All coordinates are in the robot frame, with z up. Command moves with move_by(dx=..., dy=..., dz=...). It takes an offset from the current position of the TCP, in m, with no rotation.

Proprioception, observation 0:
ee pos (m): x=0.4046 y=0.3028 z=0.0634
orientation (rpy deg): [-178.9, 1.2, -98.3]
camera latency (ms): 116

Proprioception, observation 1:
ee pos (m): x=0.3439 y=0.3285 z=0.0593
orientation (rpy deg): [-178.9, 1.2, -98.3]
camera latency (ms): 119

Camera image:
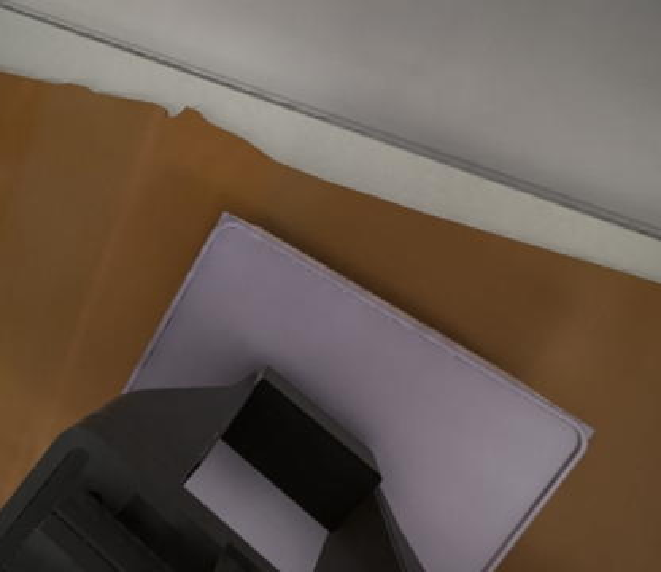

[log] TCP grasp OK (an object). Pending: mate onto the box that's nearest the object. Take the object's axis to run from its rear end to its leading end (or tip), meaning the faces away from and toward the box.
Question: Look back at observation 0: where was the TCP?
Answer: x=0.4046 y=0.3028 z=0.0634

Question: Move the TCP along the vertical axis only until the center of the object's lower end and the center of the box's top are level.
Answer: move_by(dx=0.0000, dy=0.0000, dz=-0.0032)

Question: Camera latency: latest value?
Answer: 119 ms
